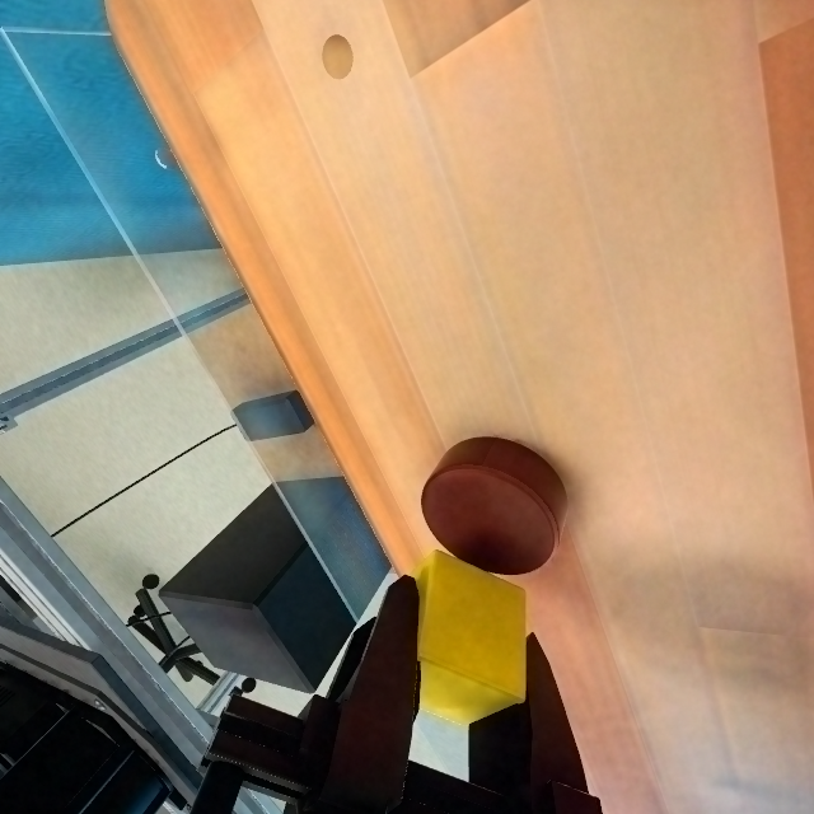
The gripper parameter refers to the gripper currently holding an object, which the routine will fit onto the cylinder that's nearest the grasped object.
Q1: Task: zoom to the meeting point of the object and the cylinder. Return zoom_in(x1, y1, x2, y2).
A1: zoom_in(300, 454, 660, 814)
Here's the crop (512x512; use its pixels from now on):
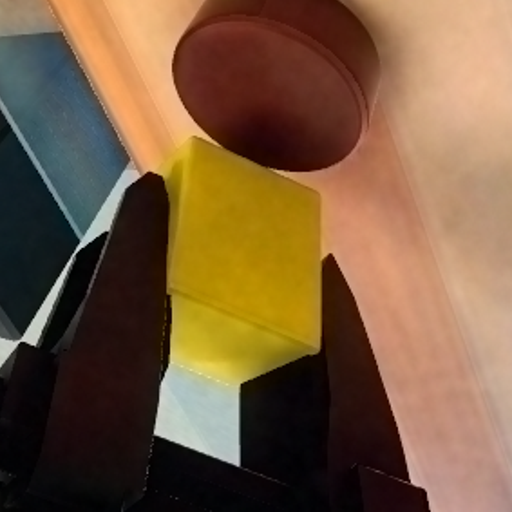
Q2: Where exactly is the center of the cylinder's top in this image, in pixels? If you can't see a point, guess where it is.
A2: (261, 101)
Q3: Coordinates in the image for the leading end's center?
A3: (222, 191)
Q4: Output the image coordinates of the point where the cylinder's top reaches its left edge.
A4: (171, 56)
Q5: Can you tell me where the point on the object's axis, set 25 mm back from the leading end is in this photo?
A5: (207, 318)
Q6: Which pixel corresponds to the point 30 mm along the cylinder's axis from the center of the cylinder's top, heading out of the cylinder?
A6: (208, 220)
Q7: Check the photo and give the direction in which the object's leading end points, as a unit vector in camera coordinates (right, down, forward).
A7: [0.19, -0.63, 0.76]
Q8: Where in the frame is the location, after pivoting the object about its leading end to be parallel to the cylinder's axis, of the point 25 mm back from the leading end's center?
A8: (173, 300)
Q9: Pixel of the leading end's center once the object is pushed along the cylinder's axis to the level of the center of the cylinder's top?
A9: (241, 149)
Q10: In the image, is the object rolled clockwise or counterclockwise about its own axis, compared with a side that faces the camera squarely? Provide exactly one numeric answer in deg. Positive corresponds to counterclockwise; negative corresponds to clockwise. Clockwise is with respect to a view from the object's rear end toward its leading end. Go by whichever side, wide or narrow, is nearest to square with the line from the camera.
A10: -26
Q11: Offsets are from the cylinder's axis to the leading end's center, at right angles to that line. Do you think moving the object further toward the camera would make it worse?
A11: No
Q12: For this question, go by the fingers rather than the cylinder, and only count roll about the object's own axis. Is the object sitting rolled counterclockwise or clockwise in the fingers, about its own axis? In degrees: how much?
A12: 0 deg
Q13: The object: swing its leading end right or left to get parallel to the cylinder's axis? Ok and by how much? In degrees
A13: Right, 15 deg
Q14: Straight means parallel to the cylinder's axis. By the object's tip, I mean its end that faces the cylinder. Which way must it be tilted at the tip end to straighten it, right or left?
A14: right
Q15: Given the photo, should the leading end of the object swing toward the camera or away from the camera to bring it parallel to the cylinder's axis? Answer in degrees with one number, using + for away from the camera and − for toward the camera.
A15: 4
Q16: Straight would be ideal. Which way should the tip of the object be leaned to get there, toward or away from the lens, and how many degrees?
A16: Away from the lens, 4°
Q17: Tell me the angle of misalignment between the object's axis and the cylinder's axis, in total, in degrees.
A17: 16 deg
